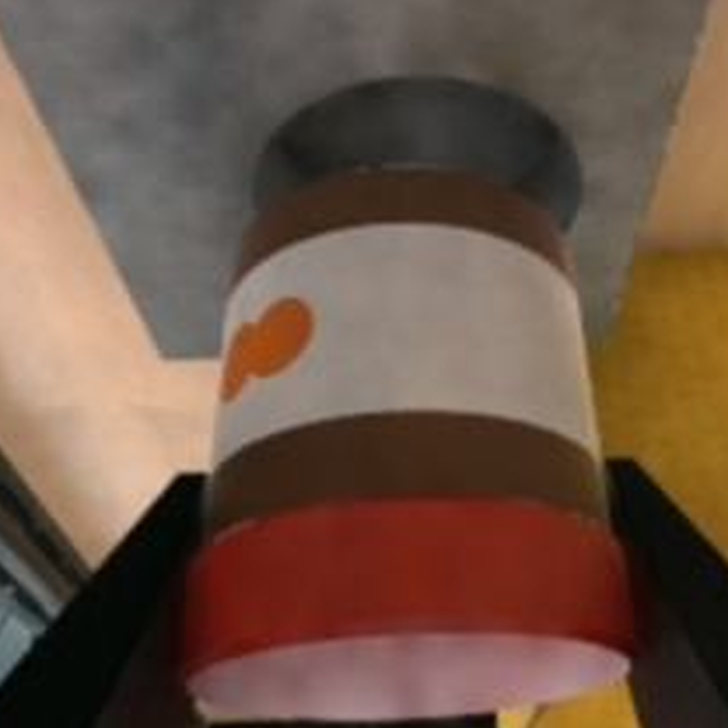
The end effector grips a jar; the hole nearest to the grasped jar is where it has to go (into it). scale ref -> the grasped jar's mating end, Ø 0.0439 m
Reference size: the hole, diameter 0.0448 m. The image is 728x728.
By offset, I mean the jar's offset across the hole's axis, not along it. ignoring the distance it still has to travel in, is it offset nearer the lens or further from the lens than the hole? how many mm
further from the lens, 2 mm
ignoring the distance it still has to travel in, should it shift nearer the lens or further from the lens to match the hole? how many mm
nearer the lens, 2 mm
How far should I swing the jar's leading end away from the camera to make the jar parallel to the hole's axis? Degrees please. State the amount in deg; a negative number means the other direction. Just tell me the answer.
1
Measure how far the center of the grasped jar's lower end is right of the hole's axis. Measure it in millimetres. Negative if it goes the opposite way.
-2
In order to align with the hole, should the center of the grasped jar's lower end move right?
Yes
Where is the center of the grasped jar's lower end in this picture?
(403, 268)
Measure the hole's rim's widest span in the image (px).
331 px
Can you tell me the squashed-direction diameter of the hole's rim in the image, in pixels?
222 px
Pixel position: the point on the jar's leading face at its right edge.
(564, 264)
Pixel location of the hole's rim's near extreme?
(416, 75)
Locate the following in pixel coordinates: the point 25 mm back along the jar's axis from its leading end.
(407, 441)
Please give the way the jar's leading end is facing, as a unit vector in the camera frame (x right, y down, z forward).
[-0.05, -0.85, 0.53]
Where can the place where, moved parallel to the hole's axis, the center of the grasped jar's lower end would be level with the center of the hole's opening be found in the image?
(402, 214)
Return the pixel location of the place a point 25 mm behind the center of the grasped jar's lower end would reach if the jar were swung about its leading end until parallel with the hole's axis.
(408, 438)
